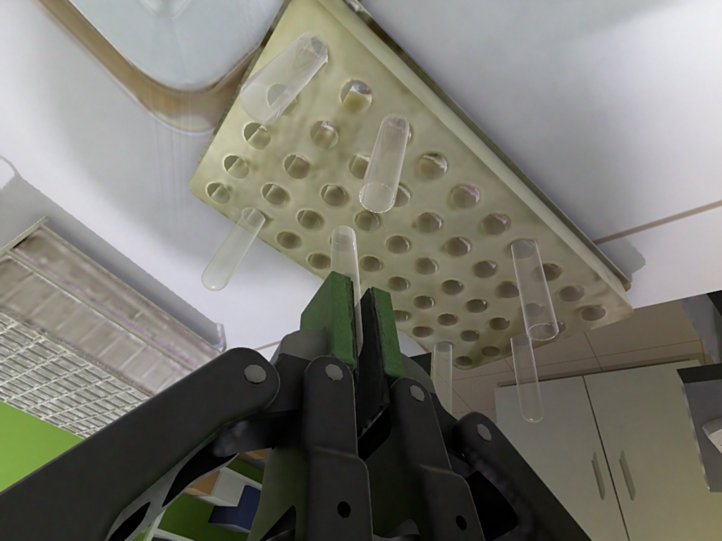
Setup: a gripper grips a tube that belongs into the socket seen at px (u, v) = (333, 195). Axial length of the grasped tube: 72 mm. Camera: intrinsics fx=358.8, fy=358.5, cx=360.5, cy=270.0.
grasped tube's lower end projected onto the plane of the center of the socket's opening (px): (350, 215)
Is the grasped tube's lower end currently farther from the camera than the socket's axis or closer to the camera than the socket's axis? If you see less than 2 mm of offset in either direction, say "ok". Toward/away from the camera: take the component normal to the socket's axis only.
farther
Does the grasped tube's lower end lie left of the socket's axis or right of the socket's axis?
right
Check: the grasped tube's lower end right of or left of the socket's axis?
right
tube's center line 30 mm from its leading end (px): (344, 274)
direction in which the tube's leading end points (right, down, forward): [-0.06, -0.60, 0.80]
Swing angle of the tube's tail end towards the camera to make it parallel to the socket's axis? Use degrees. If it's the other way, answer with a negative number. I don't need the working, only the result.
-12
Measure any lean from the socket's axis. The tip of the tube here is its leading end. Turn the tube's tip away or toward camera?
toward
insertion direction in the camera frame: [0.18, -0.70, 0.69]
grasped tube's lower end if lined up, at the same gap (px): (325, 214)
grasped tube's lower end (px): (343, 235)
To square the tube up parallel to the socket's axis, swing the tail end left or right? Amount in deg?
left, 10°
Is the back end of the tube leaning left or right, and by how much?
Right, 10°
